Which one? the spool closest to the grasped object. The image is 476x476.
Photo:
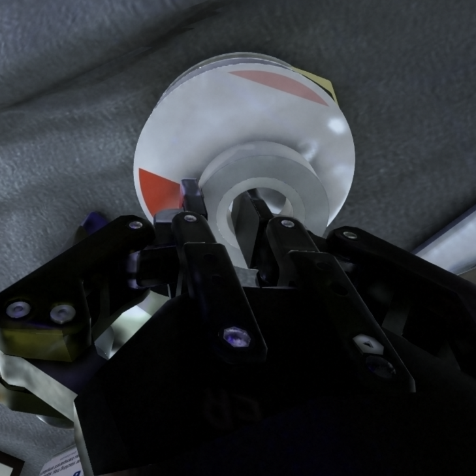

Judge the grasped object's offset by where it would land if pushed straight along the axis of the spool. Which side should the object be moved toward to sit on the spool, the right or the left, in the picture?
left

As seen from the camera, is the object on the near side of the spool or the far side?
far
